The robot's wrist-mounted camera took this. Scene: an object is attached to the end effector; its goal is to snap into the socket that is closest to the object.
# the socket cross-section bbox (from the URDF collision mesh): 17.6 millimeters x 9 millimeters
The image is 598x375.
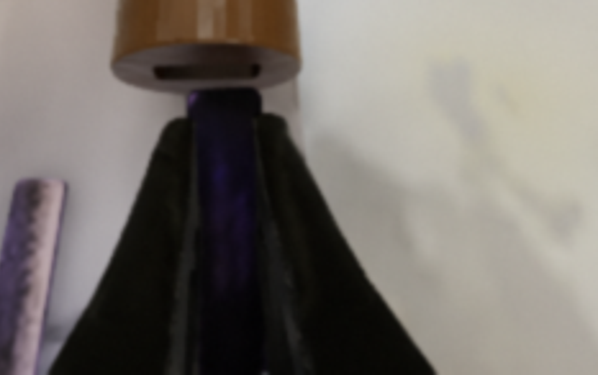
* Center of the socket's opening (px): (207, 72)
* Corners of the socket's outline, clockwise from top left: (151, 65), (261, 63), (258, 78), (156, 80)
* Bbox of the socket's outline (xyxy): [151, 63, 261, 80]
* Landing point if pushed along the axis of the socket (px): (223, 78)
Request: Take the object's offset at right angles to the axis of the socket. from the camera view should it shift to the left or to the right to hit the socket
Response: to the left
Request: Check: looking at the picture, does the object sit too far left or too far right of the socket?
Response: Too far right
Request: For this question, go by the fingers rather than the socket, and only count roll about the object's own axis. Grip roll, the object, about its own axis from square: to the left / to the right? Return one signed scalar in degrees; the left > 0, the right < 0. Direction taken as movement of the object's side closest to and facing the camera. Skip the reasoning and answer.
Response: -7
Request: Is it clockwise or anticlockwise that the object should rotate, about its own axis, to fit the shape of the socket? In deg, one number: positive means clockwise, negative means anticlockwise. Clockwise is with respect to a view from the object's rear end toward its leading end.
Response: -7
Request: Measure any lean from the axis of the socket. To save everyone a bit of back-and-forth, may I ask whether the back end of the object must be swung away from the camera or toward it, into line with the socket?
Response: Toward
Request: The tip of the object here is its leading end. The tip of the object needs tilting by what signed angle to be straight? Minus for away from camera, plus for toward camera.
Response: -16°
